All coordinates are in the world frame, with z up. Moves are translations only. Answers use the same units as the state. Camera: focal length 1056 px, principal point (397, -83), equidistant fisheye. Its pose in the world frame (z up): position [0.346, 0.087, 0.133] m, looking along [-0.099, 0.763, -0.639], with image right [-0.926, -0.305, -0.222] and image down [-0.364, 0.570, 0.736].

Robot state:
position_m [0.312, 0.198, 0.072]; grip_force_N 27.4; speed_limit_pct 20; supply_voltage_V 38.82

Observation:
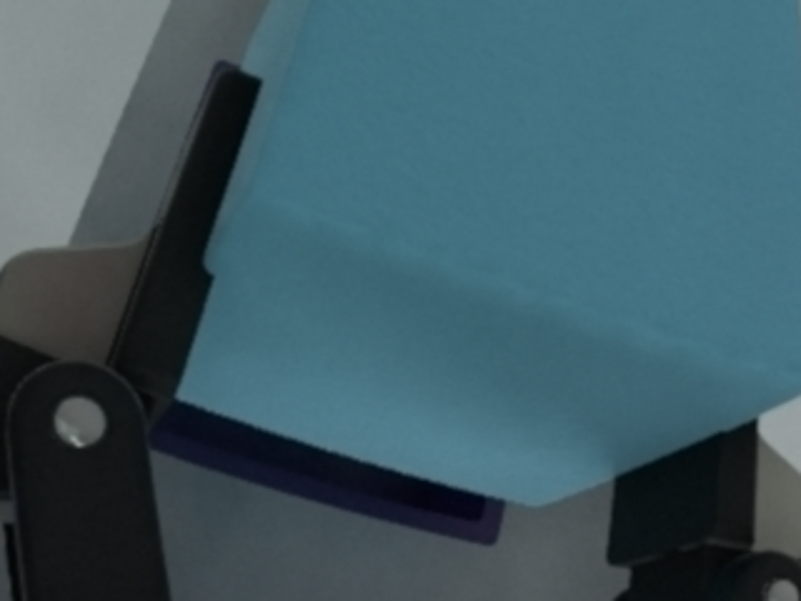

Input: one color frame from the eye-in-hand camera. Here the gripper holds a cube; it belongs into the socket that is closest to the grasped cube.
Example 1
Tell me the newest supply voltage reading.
38.82 V
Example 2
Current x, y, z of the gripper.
[0.312, 0.198, 0.072]
